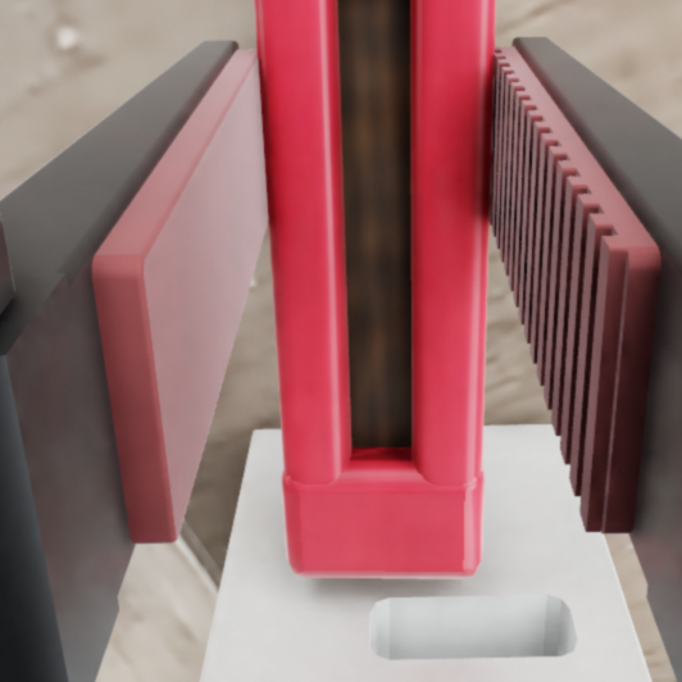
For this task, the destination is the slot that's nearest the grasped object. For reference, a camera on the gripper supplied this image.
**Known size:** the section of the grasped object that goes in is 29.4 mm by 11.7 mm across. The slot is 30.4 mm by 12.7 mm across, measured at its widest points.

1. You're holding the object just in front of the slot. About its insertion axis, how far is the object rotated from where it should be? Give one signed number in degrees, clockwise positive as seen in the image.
+2°
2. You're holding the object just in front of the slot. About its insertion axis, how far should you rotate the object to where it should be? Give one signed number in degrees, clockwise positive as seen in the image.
-2°
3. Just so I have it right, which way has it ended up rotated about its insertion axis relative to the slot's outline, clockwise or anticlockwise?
Clockwise
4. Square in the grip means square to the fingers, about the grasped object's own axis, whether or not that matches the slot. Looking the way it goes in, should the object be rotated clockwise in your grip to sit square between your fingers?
No
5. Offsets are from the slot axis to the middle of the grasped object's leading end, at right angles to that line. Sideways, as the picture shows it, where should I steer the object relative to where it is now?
Further right
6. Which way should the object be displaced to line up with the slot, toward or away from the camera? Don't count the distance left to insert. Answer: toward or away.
toward
